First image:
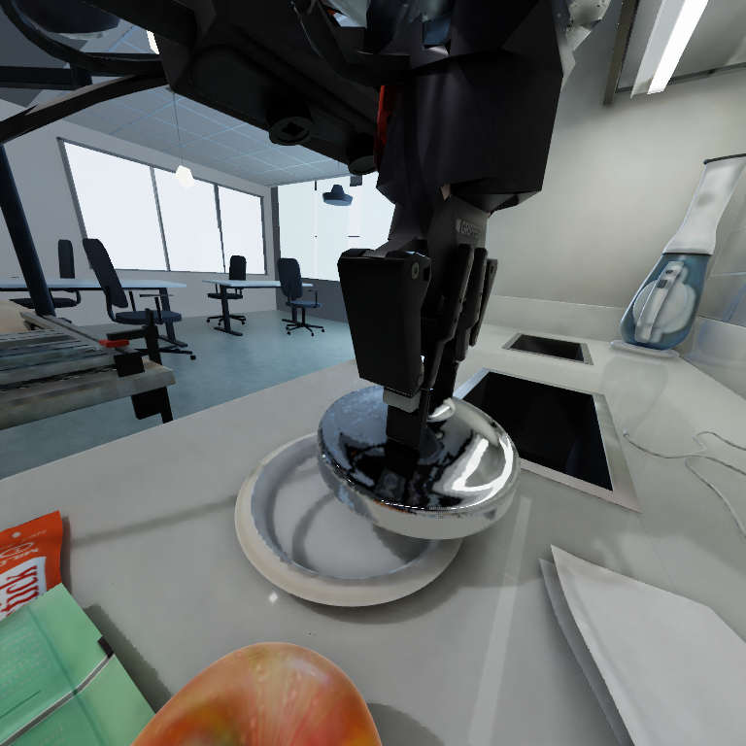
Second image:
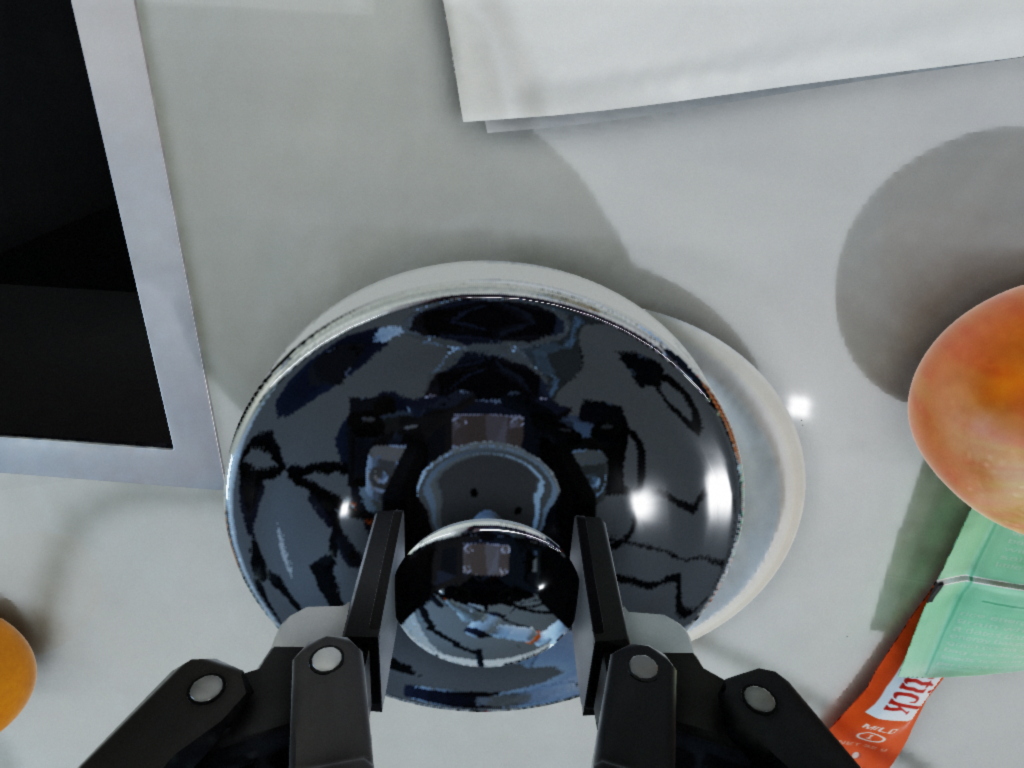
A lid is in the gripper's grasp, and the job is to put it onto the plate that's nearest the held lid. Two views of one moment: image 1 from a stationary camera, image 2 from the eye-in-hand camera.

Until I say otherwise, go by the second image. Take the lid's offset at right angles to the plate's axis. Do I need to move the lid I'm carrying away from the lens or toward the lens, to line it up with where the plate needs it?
I need to move it away from the lens.
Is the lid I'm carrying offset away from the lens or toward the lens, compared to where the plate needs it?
It's offset toward the lens.
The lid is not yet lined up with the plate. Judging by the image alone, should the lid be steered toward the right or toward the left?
Toward the right
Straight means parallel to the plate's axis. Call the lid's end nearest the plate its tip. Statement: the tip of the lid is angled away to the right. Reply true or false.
false
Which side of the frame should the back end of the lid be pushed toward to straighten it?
Left
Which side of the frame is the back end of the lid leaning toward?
Right
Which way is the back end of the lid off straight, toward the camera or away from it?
Toward the camera, by 4°.
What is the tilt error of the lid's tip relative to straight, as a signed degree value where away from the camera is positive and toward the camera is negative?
+4°
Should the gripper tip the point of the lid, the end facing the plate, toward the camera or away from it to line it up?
Toward the camera
